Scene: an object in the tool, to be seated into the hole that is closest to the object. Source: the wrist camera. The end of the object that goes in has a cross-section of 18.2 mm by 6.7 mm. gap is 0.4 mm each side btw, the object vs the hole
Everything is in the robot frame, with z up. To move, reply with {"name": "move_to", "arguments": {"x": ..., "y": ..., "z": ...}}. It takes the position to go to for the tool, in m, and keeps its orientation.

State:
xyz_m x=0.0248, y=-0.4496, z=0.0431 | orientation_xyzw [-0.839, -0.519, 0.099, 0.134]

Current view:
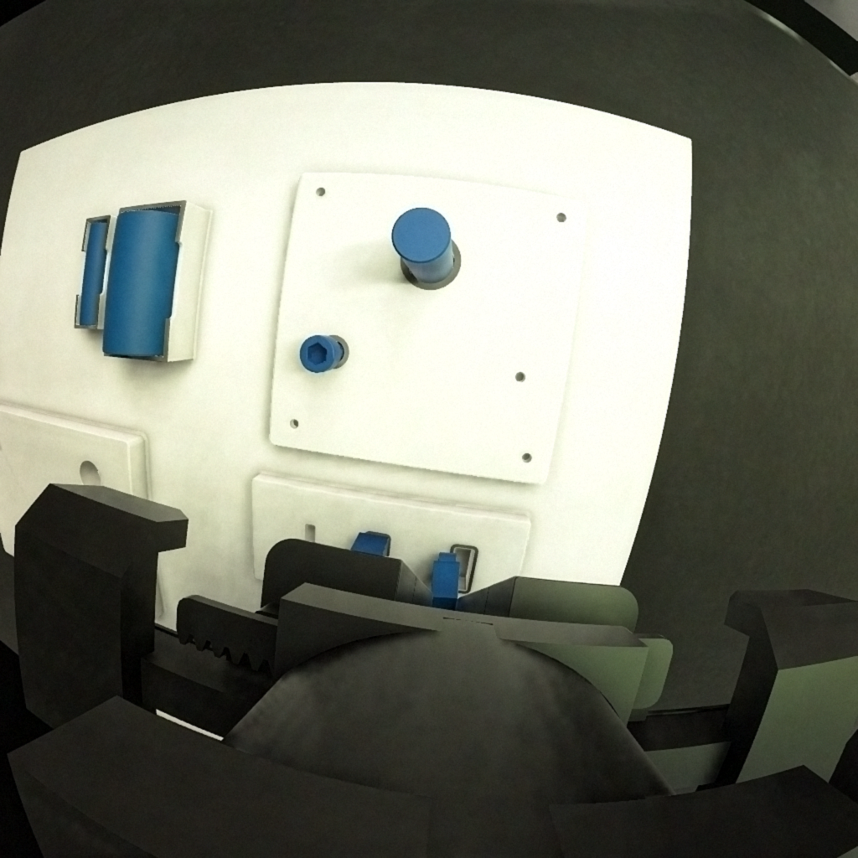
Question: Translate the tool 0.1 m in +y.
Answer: {"name": "move_to", "arguments": {"x": 0.0248, "y": -0.3496, "z": 0.0431}}
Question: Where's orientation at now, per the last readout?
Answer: [-0.839, -0.519, 0.099, 0.134]
